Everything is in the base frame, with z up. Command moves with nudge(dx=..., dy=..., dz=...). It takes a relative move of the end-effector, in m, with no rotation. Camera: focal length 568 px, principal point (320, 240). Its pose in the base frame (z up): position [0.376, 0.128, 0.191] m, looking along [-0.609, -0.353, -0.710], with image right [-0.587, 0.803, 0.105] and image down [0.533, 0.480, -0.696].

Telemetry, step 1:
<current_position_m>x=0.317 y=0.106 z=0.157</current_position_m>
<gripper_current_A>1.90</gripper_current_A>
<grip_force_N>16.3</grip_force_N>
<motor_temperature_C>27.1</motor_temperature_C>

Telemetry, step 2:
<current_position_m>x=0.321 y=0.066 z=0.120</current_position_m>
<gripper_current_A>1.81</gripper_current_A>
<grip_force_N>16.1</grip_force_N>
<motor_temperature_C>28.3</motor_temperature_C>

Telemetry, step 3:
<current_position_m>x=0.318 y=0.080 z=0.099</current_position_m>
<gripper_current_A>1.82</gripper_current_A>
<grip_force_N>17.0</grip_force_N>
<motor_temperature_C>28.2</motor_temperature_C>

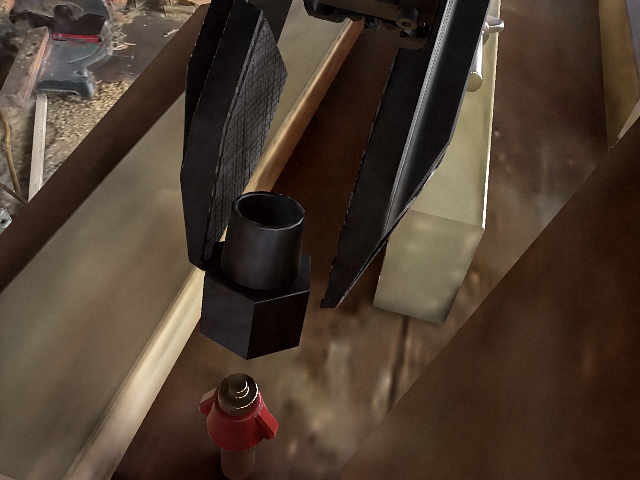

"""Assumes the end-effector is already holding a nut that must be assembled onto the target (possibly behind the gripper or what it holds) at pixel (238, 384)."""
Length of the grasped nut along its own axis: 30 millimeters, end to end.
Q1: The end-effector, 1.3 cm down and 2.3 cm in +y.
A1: nudge(dx=0.000, dy=0.023, dz=-0.013)
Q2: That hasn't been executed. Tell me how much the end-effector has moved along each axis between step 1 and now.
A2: x=0.001 y=-0.026 z=-0.058
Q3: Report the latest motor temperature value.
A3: 28.2 C
